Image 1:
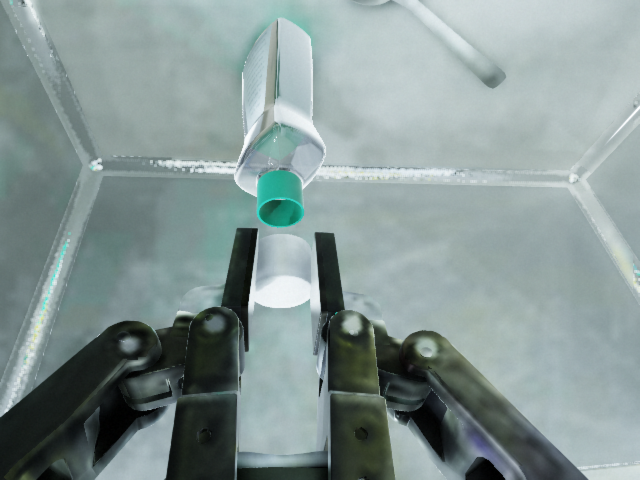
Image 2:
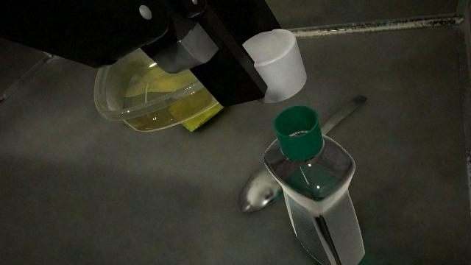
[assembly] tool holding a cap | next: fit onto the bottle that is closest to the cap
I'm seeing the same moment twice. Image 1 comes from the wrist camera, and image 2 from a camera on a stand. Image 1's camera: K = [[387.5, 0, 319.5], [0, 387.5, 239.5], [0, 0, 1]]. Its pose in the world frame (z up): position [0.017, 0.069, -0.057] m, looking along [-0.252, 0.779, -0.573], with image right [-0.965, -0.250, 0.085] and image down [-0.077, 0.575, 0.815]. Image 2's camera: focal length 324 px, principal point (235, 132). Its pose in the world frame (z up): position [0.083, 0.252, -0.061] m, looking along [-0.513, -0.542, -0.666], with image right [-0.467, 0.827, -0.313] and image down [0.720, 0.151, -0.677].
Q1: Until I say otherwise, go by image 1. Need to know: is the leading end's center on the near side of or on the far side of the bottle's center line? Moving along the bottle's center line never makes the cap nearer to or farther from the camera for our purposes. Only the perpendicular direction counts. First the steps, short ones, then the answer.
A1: Image 1: leading end at (281, 252), bottle at (280, 213)
Image 2: leading end at (278, 83), bottle at (295, 121)
Let g be the gap along the axis, d the offset away from image 1's camera, and s the offset to the right in image 1
s ≈ -0.3 mm
In image 1 it looks 15.2 mm out along the axis: 0.77 g + 0.63 d = 15.2
In image 2 it looks -2.8 mm across the axis (right is positive): 0.93 d + 0.36 s = -2.8
Solving: g = 22.1 mm, d = -2.9 mm
Answer: Near side
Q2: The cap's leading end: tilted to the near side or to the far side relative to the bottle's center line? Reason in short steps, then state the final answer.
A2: If it were straight, the cap would be seen about 56° from end-on
It's seen about 53° from end-on
Its back end leans 56 - 53 = 3° to the near side, so its leading end points to the far side
Answer: Far side
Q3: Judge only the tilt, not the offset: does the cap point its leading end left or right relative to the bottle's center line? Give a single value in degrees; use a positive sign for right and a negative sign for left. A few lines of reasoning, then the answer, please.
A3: Leading end at (281, 252)
10 mm back along its center line: (281, 274)
If it were straight, that would be at (282, 275)
The difference has a component of 0.2 px left
At about 2.71 px/mm, that's 0.2 / 2.71 = 0.1 mm
Its back end leans asin(0.1 / 10) = 1° that way, so its leading end points right
Answer: 1
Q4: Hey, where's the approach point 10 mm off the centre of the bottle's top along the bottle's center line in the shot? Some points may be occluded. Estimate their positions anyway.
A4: (281, 232)
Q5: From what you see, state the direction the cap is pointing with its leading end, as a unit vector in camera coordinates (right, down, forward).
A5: [-0.08, -0.78, 0.62]
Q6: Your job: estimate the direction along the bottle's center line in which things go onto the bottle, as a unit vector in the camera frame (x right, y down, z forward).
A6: [-0.09, -0.81, 0.57]
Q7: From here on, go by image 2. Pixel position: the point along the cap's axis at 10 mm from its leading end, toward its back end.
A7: (270, 63)
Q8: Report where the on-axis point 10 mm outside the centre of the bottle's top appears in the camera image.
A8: (291, 104)
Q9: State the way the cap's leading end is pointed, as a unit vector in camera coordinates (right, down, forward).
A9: [0.36, 0.67, 0.65]
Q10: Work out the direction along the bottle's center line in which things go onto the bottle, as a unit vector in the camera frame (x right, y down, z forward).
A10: [0.31, 0.68, 0.67]
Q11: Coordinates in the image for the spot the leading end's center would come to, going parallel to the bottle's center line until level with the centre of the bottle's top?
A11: (289, 121)
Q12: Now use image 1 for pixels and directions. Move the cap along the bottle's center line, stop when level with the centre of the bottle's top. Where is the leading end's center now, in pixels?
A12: (279, 208)
